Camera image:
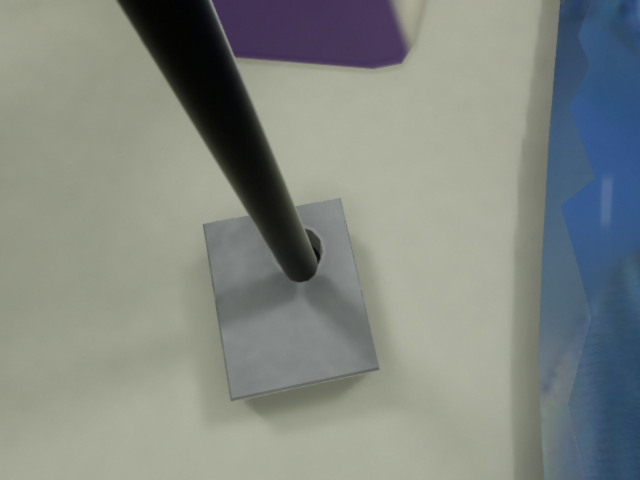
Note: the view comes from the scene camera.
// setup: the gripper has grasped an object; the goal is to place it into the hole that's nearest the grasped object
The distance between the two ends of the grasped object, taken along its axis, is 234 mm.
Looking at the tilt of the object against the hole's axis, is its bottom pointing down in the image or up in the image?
Down

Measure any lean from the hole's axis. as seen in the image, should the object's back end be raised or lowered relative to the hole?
it should be lowered.

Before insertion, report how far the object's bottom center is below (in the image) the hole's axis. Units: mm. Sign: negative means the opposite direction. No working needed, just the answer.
6.7
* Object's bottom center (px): (300, 265)
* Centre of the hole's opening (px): (298, 250)
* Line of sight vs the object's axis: 20°
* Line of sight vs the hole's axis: 14°
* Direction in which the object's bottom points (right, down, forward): [0.13, 0.35, 0.93]

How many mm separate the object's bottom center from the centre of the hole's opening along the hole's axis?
Can't tell exactly from nearly end-on: probably 2 to 18 mm. A side view would help.
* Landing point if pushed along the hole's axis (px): (301, 274)
